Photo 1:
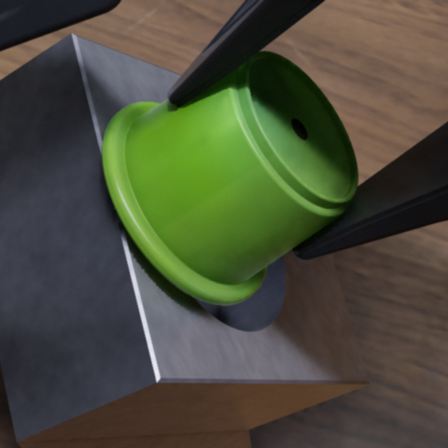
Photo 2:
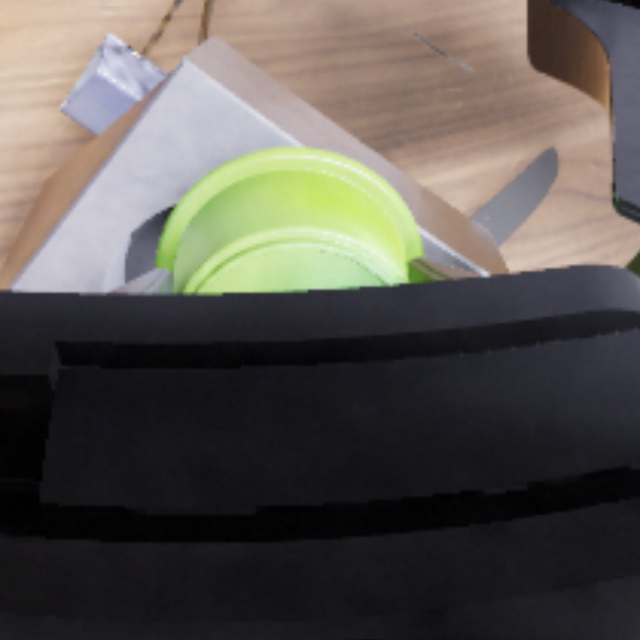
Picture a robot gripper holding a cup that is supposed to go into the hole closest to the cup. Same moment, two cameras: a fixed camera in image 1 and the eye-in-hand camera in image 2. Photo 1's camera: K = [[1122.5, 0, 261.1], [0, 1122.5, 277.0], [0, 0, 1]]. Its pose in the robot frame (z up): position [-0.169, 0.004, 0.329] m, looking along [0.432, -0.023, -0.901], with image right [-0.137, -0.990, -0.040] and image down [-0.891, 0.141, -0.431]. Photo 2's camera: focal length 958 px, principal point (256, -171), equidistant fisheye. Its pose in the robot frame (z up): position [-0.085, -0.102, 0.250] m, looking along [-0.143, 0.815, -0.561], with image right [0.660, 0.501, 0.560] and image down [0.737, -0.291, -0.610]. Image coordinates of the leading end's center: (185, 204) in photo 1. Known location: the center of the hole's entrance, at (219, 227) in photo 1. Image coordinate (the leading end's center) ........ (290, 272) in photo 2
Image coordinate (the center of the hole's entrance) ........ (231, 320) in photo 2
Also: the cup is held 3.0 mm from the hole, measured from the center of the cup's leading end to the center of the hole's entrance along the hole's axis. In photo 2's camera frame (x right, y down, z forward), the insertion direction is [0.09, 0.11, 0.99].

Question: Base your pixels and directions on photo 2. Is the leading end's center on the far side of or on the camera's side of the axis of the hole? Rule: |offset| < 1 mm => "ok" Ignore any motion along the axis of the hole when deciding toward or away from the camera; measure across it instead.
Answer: Camera's side
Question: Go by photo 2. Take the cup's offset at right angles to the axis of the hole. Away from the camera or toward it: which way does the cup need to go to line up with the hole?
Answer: away
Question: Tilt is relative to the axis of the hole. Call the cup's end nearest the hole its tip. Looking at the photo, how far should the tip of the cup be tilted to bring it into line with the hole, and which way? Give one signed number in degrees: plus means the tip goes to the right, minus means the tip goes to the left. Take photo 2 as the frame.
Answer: 5.1°
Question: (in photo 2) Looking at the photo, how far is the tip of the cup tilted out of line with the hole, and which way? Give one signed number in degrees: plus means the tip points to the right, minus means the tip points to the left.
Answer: -5.1°
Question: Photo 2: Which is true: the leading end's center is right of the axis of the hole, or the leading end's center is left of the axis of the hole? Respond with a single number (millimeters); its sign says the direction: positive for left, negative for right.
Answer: -8.7
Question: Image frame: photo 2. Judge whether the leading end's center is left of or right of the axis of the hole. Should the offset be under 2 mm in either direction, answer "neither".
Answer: Right
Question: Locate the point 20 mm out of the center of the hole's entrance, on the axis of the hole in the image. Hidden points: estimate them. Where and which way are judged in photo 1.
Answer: (287, 194)
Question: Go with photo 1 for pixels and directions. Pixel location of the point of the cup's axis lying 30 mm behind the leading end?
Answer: (285, 138)
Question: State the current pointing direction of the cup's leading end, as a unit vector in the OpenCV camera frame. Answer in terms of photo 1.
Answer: [-0.74, 0.43, 0.51]
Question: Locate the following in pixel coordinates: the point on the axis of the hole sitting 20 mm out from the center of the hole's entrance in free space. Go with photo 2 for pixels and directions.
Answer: (218, 362)
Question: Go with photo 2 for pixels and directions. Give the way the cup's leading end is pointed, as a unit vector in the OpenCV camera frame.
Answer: [0.00, 0.10, 1.00]
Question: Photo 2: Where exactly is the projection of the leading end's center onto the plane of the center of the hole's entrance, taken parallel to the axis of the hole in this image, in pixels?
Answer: (291, 267)
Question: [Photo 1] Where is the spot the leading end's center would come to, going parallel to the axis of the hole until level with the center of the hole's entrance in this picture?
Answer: (175, 209)
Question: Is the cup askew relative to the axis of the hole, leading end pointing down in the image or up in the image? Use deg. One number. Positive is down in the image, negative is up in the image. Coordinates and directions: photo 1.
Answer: 5.1
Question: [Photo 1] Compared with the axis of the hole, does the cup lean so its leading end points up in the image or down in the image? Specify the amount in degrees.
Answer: Down, 5.1°
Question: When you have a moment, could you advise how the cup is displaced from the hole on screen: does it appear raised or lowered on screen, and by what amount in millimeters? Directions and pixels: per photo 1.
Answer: Raised, 8.3 mm
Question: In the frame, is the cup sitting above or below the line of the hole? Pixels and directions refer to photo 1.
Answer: Above
